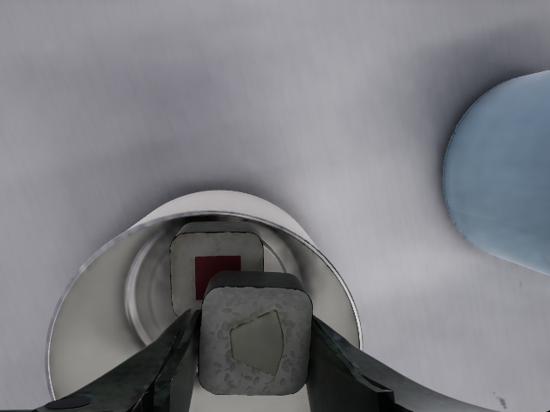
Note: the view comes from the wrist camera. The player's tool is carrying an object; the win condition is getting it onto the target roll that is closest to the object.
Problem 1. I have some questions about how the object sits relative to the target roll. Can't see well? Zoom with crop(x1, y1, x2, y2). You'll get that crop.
crop(90, 102, 400, 412)
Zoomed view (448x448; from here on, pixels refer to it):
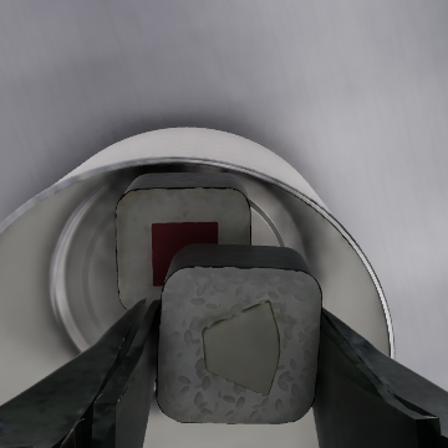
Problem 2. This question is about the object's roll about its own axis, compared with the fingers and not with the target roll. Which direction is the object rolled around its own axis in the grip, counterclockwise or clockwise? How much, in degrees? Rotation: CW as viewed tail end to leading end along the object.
0 deg
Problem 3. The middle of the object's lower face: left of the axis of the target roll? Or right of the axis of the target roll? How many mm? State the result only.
16.7 mm right
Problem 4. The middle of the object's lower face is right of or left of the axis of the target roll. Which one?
Right
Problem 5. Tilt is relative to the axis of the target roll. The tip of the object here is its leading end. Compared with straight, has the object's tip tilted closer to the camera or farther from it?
Farther from the camera.
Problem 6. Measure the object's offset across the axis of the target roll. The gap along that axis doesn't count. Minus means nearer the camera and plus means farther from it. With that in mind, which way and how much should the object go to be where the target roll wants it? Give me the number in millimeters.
-13.5 mm
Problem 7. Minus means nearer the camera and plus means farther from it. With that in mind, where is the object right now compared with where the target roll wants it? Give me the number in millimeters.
+13.5 mm
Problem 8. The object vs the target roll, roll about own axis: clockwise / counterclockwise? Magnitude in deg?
4 deg clockwise
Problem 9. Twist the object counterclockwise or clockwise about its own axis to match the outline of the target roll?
Counterclockwise
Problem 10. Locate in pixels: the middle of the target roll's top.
[184, 253]
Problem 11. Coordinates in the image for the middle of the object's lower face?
[237, 311]
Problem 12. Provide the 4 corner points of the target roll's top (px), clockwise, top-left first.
[112, 188], [251, 186], [250, 313], [117, 319]
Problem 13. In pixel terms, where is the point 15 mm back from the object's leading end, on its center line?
[238, 332]
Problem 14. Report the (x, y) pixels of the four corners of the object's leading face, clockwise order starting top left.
[171, 240], [309, 246], [300, 378], [163, 376]
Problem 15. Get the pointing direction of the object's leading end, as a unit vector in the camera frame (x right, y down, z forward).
[-0.09, -0.06, 0.99]
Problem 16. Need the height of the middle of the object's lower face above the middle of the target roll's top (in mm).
11.8
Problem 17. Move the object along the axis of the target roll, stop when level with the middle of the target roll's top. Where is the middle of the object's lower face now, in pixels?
[235, 293]
